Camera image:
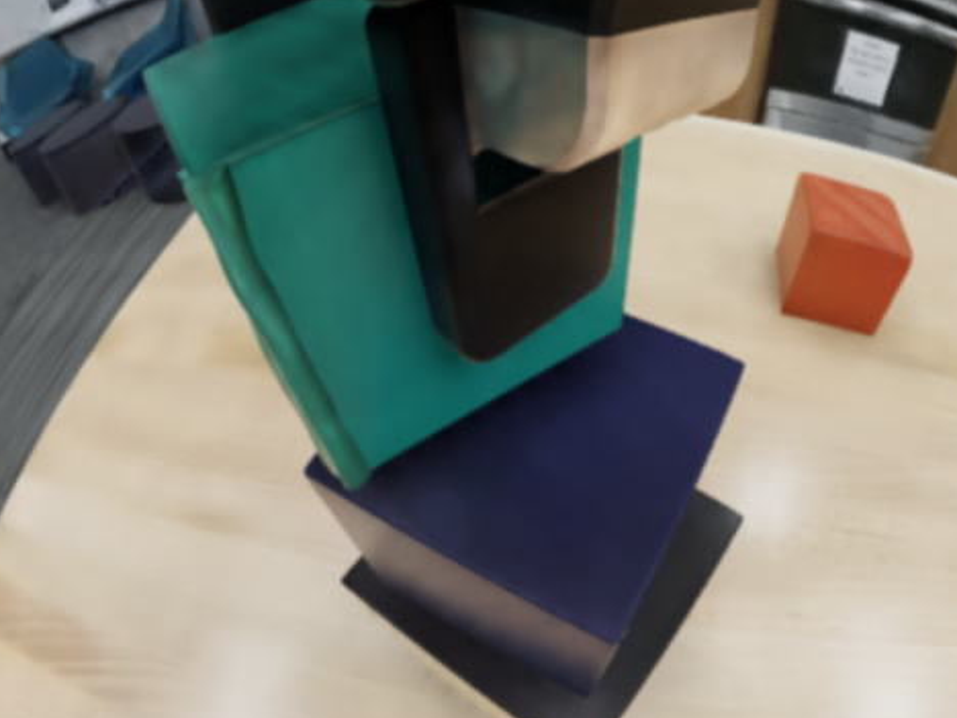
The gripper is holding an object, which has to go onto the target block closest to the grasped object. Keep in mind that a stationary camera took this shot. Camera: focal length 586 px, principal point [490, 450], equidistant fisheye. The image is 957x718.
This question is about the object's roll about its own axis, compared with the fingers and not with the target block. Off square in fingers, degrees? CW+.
+5°

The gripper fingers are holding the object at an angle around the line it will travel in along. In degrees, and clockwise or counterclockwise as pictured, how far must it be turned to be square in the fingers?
5 degrees, counterclockwise

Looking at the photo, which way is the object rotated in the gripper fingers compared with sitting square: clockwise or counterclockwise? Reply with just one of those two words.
clockwise

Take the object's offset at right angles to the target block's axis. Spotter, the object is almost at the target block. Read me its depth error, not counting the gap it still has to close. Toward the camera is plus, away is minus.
-17.8 mm

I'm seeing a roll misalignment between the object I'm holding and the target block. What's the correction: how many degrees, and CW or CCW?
25° CCW

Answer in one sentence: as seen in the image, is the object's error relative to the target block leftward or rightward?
Its error is leftward.

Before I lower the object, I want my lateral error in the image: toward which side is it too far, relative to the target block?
The left.

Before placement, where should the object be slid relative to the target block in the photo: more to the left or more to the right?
It should be slid more to the right.
